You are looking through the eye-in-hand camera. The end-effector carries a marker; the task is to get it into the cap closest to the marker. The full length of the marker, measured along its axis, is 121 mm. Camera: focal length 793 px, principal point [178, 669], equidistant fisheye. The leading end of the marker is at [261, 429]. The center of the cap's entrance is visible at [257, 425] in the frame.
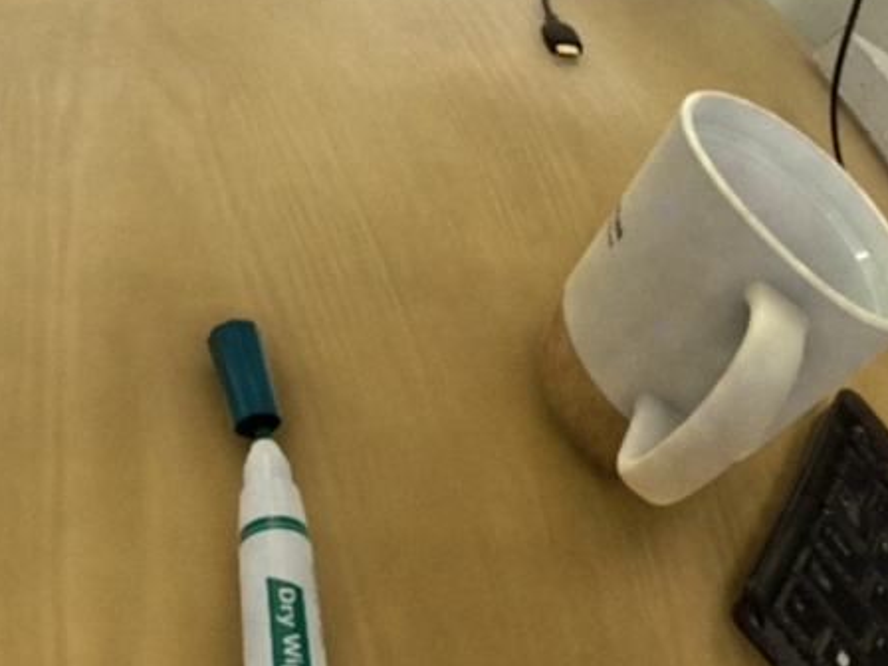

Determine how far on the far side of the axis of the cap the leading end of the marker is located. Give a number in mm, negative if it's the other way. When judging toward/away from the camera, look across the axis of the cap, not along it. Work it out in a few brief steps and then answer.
Leading end at [261, 429], cap at [257, 425]
Gap along the axis ≈ 7.4 mm
Pushed straight in, it lands at [256, 407]
Its miss has a component of 17.5 px closer to the camera
Scale that way ≈ 1.79 px/mm
Offset = 17.5 / 1.79 = 9.8 mm
=> -9.8
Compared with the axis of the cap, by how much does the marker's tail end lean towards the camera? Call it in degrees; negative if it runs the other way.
13
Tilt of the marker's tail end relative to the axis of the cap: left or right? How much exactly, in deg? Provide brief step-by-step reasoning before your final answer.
Leading end at [261, 429]
50 mm back along its center line: [277, 579]
If it were straight, that would be at [303, 595]
The difference has a component of 21.7 px left
At about 4.02 px/mm, that's 21.7 / 4.02 = 5.4 mm
Its tail end leans asin(5.4 / 50) = 6° that way, so its leading end points right
=> left, 6°
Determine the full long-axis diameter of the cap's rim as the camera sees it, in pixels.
44 px
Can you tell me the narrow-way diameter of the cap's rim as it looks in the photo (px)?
22 px
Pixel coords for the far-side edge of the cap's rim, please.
[260, 436]
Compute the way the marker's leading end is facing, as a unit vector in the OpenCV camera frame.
[-0.01, -0.90, 0.45]
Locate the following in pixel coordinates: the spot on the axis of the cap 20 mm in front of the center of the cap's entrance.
[273, 484]
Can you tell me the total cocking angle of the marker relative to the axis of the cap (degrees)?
15°
